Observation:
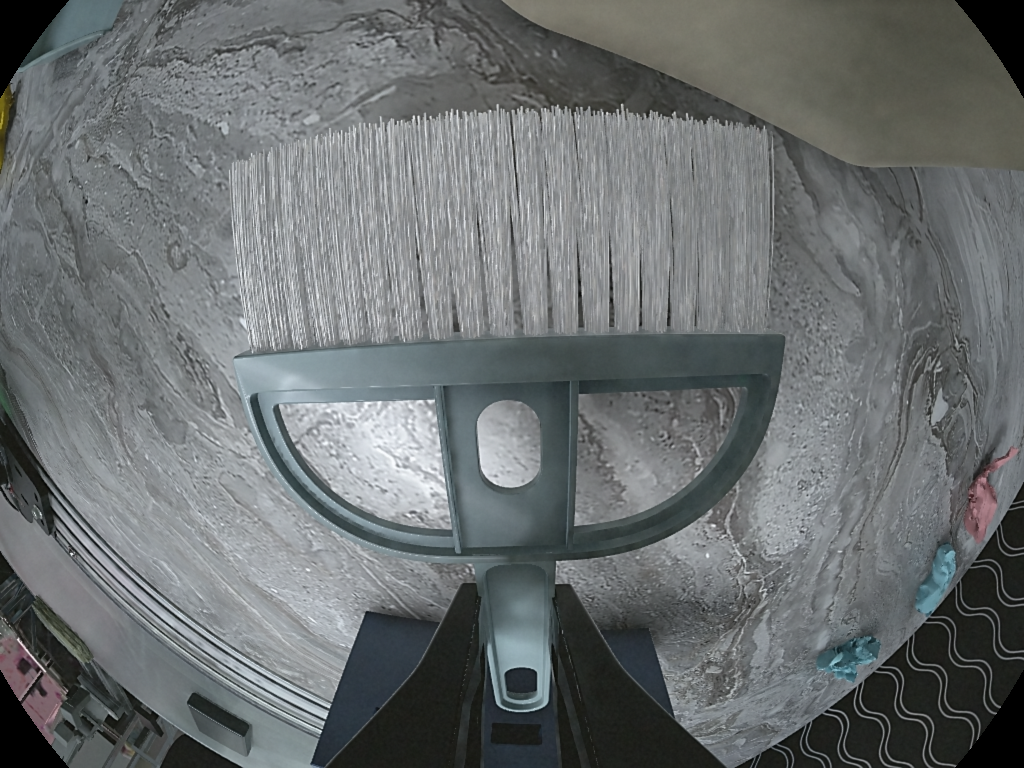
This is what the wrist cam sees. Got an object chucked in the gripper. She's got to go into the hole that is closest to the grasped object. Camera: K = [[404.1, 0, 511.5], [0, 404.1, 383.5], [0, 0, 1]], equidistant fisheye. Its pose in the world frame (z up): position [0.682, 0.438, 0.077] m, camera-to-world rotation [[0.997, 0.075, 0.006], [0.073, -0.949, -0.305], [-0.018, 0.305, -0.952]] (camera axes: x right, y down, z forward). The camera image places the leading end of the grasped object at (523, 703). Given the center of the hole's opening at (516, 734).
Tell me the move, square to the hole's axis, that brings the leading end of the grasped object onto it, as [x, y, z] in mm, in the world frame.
[-0.1, 0.0, 1.8]
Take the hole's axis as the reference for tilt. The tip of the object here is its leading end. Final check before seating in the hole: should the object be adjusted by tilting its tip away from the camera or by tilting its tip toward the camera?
It should be adjusted by tilting its tip 3° toward the camera.
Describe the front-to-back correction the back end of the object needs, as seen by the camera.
Leaning away from the camera
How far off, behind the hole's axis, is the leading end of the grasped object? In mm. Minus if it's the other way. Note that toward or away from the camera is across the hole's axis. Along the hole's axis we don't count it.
1.8
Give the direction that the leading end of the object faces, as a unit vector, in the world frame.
[0.13, -0.99, -0.03]
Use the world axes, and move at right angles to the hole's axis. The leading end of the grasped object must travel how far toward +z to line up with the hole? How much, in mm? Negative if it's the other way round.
1.8
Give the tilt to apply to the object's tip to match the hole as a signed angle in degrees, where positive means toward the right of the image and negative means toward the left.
-7°
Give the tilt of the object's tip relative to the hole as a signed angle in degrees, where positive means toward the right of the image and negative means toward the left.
+7°
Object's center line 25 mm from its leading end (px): (520, 670)
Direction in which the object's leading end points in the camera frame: [0.05, 0.94, 0.33]
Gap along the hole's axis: 25.6 mm
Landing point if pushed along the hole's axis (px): (516, 730)
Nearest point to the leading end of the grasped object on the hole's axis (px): (522, 707)
